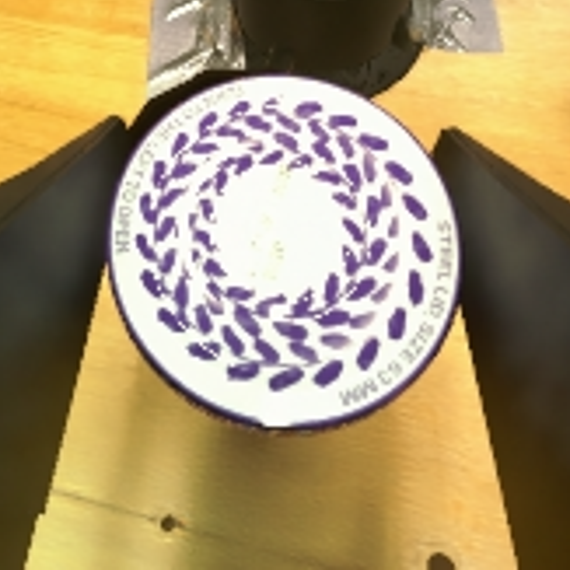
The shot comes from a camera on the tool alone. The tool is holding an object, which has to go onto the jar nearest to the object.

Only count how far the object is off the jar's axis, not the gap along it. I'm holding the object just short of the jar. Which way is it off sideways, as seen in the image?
Right.

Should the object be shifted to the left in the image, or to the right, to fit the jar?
It should be shifted to the left.

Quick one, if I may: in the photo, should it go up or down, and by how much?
Up, 12 mm

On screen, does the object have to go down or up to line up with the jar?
Up

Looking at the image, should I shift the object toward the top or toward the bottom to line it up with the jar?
Shift it toward the top of the image.
